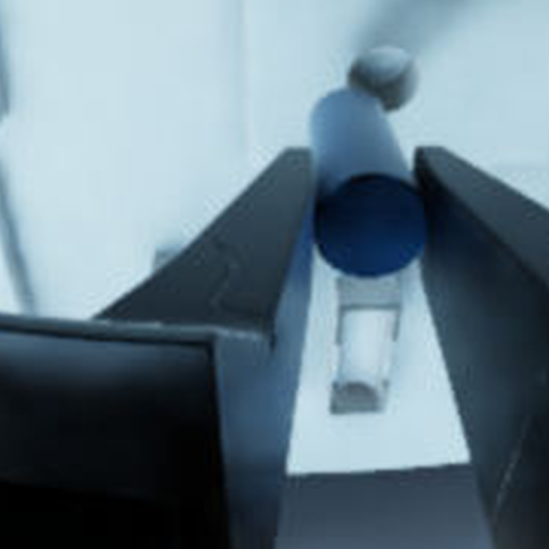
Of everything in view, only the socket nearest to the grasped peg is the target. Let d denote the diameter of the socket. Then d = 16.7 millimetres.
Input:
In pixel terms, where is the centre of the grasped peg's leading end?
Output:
[347, 125]
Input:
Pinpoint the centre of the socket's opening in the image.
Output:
[383, 81]
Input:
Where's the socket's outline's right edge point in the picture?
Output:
[419, 71]
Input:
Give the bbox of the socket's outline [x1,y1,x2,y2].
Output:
[346, 47, 419, 112]
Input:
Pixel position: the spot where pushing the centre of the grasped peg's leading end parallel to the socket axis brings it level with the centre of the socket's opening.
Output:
[339, 80]
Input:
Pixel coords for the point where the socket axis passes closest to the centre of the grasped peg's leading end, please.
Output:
[397, 126]
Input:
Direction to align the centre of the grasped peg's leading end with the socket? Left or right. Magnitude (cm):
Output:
1.0 cm right
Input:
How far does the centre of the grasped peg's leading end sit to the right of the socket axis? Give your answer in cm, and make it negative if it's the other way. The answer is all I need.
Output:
-1.0
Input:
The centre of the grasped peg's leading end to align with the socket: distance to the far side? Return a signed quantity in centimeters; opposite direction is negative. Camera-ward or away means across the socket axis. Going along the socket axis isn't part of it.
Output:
0.3
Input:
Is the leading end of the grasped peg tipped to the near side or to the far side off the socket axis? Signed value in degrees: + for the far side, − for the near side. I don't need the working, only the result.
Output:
15
